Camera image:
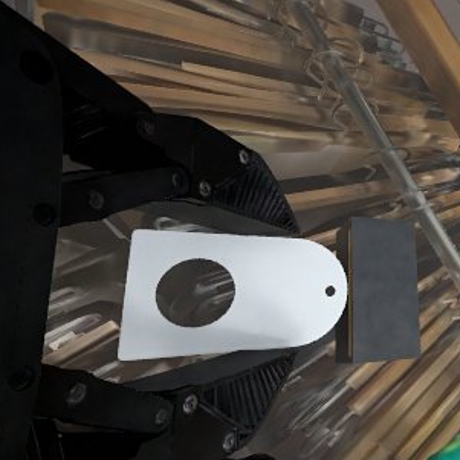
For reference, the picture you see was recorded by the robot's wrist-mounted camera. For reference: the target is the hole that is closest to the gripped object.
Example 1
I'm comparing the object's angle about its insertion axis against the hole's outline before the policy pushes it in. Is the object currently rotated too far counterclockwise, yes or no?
No.
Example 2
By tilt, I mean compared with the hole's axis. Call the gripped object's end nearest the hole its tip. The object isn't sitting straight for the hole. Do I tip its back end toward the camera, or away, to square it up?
Away
